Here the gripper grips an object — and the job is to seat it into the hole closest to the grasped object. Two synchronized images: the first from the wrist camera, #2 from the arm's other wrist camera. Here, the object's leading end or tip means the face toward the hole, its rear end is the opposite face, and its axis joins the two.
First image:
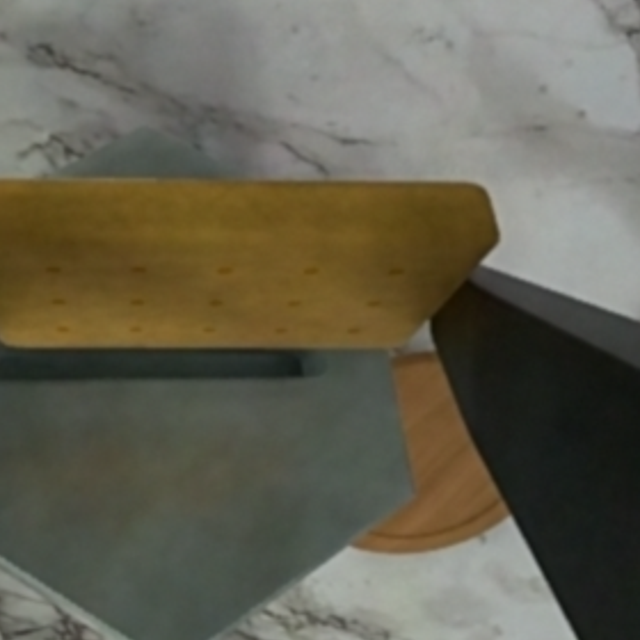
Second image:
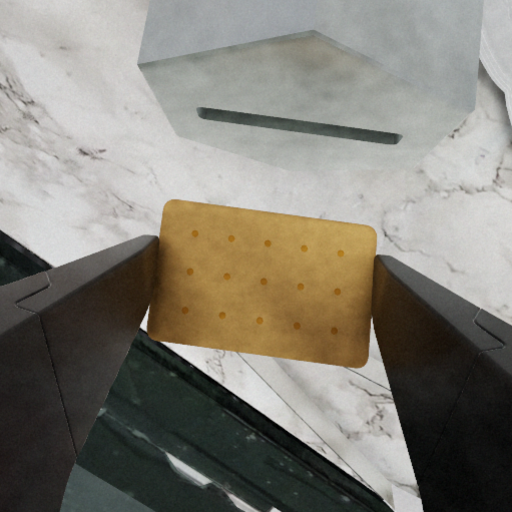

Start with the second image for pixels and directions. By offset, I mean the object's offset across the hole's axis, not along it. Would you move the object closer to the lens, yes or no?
No
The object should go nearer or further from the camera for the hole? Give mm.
Further, 4.2 mm.
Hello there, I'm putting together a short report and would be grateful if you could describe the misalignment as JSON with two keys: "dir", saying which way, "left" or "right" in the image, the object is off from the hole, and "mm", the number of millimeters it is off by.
{"dir": "left", "mm": 4.0}
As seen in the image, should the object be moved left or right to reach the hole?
Right
